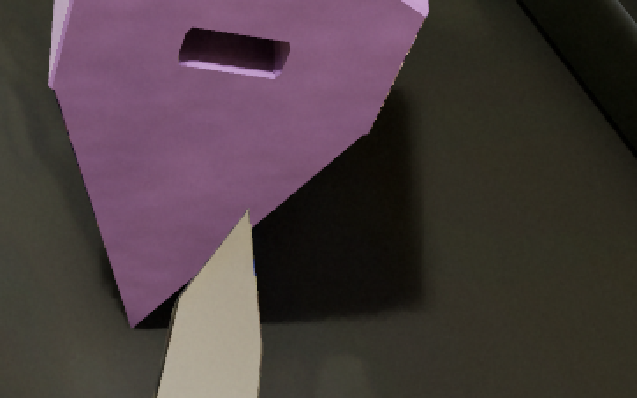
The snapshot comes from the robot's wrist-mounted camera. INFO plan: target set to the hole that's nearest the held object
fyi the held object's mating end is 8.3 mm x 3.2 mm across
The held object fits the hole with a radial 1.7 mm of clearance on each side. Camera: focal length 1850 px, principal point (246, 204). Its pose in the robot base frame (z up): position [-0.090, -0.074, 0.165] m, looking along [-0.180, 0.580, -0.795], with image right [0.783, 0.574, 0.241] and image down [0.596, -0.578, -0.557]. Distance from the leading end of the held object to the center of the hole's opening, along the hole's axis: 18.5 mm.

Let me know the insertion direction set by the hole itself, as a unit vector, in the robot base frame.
[-0.60, 0.80, 0.00]
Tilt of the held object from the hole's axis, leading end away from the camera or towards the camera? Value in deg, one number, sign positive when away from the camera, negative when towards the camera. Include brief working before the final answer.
If it were straight, the held object would be seen about 55° from end-on
It's seen about 55° from end-on
Its tail end leans 55 - 55 = 0°
So: 0
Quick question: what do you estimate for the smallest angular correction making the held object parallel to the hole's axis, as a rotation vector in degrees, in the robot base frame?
[-2, -1, 12]
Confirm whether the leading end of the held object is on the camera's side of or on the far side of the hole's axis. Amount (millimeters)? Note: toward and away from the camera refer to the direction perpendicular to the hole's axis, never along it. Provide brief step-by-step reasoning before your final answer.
Leading end at (245, 213), hole at (233, 53)
Gap along the axis ≈ 18.5 mm
Pushed straight in, it lands at (244, 74)
Its miss has a component of 21.3 px away from the camera
Scale that way ≈ 5.8 px/mm
Offset = 21.3 / 5.8 = 3.7 mm
So: far side, 3.7 mm
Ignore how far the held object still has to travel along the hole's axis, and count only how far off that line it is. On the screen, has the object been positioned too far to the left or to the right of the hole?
It has been positioned too far to the right.
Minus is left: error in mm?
1.1 mm
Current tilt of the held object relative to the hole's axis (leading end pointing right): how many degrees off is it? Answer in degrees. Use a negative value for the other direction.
+12
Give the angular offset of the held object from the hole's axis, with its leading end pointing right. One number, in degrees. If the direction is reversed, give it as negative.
+12
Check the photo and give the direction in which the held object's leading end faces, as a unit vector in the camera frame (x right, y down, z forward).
[0.20, -0.80, 0.57]
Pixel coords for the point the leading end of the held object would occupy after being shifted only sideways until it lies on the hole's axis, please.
(234, 193)
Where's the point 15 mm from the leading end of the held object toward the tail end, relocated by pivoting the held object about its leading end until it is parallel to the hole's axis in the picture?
(246, 336)
